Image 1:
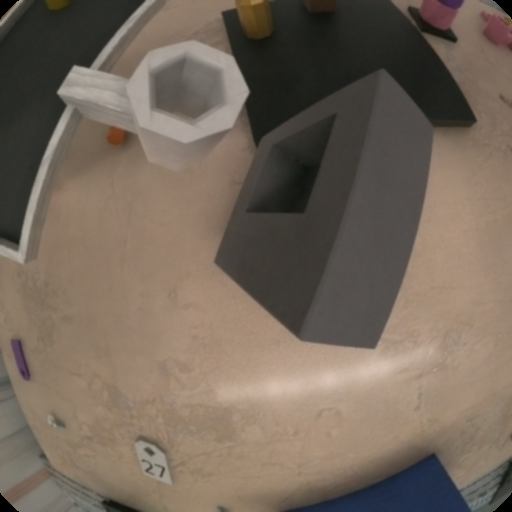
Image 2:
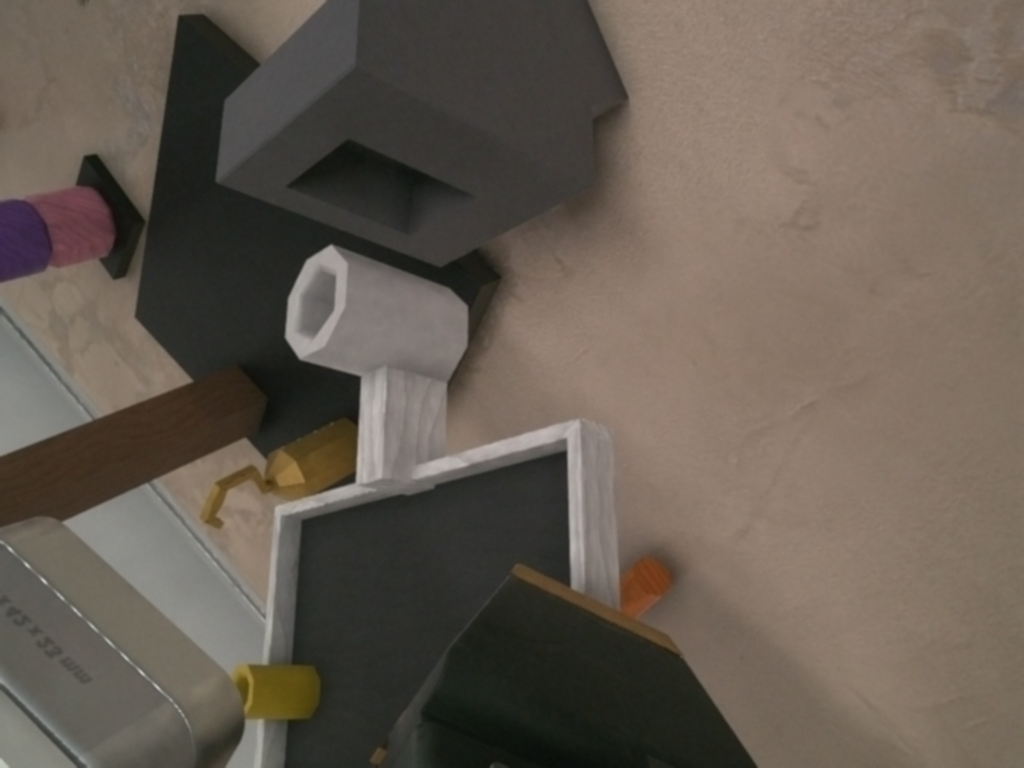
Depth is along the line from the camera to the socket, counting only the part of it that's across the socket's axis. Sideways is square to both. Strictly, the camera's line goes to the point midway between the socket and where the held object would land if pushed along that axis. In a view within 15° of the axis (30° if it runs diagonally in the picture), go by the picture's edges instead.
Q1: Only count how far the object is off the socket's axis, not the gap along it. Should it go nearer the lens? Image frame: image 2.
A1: Yes
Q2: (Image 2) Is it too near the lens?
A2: No
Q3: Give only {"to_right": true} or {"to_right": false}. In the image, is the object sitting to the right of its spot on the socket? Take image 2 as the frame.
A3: {"to_right": true}
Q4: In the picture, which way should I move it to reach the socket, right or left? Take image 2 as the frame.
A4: left
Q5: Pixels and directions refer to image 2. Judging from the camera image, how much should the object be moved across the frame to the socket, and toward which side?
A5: 1 mm toward the left
